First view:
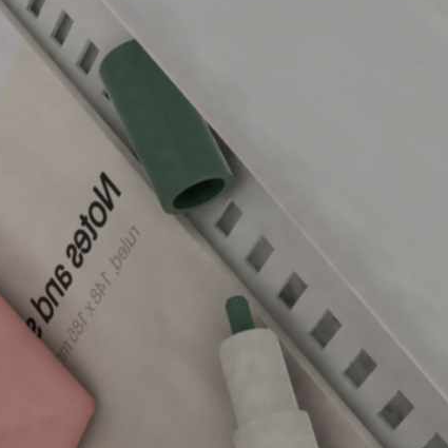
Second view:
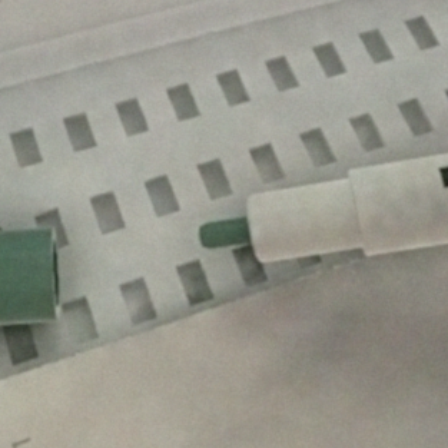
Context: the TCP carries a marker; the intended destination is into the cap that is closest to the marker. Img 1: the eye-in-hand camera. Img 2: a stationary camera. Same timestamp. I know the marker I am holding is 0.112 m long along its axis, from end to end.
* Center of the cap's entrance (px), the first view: (199, 193)
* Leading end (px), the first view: (234, 297)
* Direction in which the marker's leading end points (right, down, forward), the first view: [-0.30, -0.86, 0.42]
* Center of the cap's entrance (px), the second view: (55, 272)
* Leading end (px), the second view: (198, 237)
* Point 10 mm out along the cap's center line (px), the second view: (121, 268)
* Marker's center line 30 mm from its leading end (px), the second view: (405, 204)
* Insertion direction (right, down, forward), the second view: [-1.00, 0.06, -0.03]
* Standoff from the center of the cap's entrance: 21.5 mm
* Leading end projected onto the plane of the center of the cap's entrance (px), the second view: (52, 247)
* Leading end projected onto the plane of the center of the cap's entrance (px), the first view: (181, 188)

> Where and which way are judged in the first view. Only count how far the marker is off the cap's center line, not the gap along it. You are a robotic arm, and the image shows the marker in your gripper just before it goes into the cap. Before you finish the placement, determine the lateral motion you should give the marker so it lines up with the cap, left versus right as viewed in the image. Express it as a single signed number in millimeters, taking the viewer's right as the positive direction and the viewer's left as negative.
+2.4 mm

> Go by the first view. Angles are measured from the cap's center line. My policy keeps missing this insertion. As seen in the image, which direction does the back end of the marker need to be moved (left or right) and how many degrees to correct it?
Right, 9 degrees

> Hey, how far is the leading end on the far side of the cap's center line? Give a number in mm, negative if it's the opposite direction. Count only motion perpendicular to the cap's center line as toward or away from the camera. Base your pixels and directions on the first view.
-5.7

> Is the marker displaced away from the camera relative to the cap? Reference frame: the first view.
No

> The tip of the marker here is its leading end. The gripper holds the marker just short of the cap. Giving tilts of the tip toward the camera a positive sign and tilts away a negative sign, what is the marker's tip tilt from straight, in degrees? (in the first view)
-11°
